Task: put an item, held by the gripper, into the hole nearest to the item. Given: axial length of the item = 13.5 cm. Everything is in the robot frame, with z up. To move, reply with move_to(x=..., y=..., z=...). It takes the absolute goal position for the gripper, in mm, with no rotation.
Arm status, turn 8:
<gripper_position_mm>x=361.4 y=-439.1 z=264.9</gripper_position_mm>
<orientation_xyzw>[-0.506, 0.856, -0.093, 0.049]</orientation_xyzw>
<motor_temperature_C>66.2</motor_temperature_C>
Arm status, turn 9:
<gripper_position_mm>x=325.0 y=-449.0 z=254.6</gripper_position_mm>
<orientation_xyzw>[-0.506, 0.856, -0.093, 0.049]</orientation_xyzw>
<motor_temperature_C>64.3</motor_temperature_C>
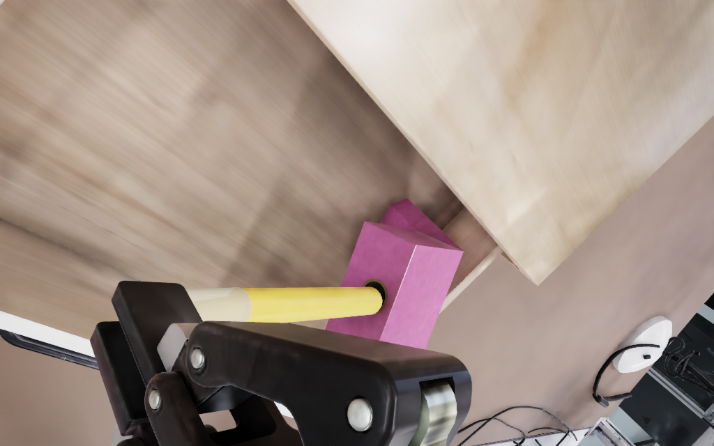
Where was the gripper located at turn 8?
x=361.4 y=-439.1 z=264.9
